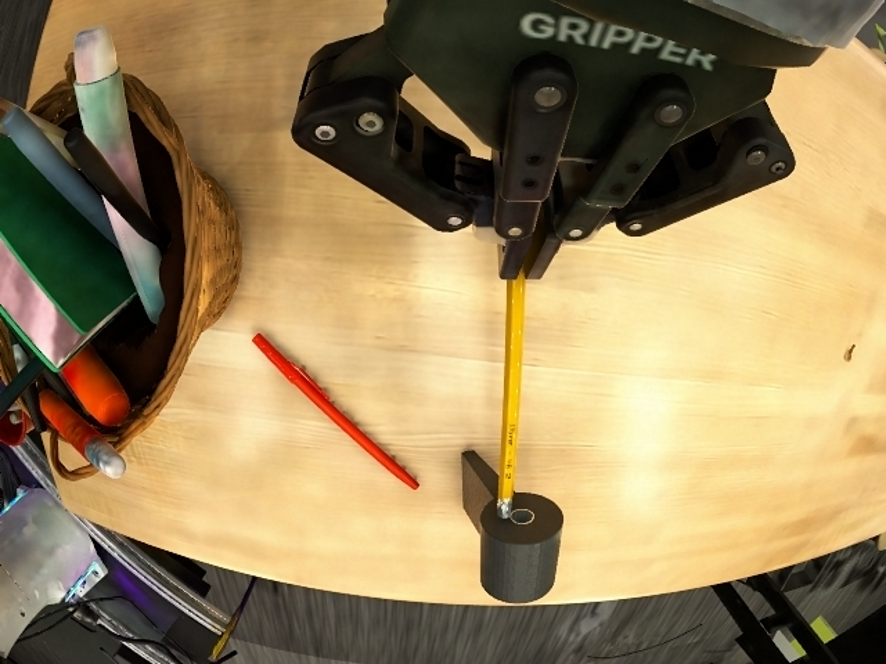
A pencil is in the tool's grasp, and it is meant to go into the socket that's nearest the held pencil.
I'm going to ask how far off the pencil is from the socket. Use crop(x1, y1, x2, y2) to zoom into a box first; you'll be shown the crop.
crop(440, 460, 580, 600)
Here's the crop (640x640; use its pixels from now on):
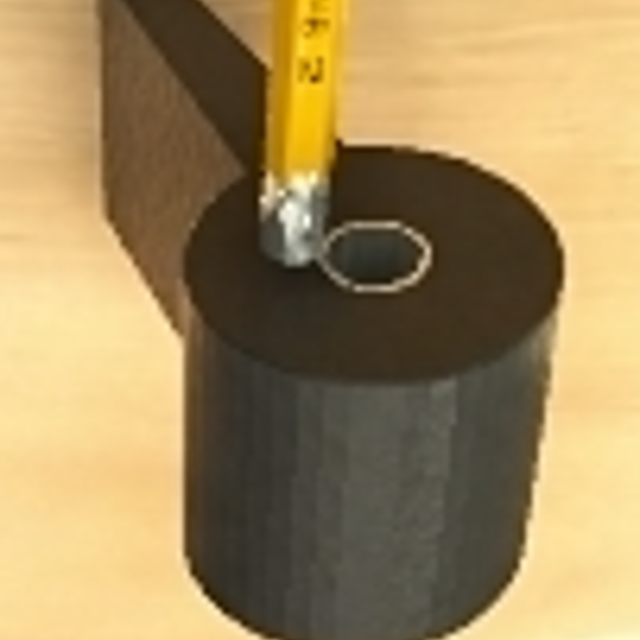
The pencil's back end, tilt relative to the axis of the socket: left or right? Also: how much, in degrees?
Right, 2.0°
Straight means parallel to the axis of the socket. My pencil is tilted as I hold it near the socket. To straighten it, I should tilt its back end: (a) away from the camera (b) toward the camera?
a
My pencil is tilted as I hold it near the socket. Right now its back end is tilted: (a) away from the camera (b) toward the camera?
b
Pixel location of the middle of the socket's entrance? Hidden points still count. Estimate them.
(374, 254)
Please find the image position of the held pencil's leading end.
(292, 242)
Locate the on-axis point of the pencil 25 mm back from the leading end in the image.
(305, 80)
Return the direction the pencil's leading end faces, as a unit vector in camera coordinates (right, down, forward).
[0.02, 0.95, 0.32]
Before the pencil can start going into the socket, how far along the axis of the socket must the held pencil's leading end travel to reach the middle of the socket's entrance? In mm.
2 mm
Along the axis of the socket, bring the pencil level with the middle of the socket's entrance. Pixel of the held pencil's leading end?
(292, 254)
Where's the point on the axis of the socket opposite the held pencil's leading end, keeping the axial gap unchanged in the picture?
(375, 243)
